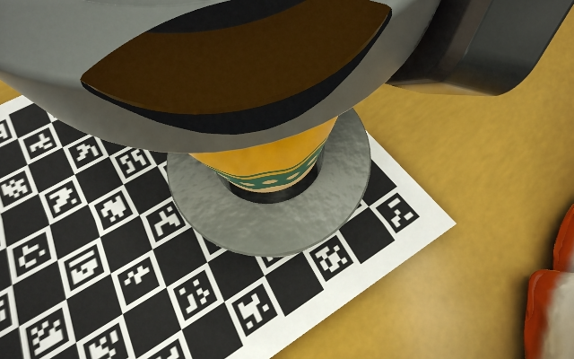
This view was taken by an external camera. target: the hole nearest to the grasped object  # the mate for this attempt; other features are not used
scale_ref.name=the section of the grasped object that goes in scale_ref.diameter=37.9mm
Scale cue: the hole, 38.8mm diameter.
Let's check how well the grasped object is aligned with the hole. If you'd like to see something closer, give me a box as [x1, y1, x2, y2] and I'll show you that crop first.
[70, 0, 410, 340]
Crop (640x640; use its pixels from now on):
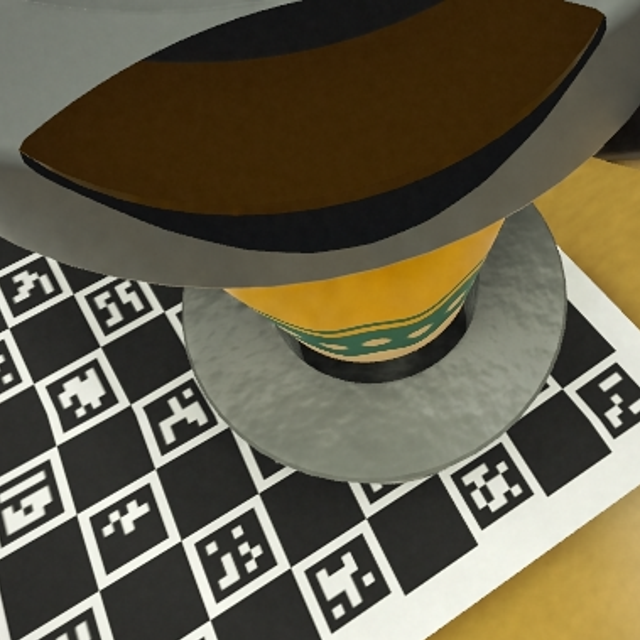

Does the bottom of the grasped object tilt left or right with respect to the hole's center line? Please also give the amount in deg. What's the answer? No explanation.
Right, 1°

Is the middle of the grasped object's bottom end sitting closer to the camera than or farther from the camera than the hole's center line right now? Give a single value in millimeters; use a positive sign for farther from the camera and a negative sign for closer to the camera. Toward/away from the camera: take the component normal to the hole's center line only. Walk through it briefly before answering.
Bottom at (368, 262), hole at (373, 280)
Gap along the axis ≈ 6.0 mm
Pushed straight in, it lands at (371, 278)
Its miss has a component of 2.4 px farther from the camera
Scale that way ≈ 4.88 px/mm
Offset = 2.4 / 4.88 = 0.5 mm
Answer: 0.5

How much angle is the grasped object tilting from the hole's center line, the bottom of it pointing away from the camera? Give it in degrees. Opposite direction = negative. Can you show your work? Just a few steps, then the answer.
If it were straight, the grasped object would be seen about 30° from end-on
It's seen about 26° from end-on
Its top leans 30 - 26 = 4° closer to the camera, so its bottom points farther from the camera
Answer: 4
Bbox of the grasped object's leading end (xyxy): [265, 173, 472, 363]
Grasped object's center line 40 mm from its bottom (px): (312, 45)
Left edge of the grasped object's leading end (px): (266, 282)
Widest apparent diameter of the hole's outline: 212 px
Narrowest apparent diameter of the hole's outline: 190 px
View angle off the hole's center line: 27°
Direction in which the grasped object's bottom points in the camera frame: [0.02, 0.27, 0.96]
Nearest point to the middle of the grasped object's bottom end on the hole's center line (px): (370, 264)
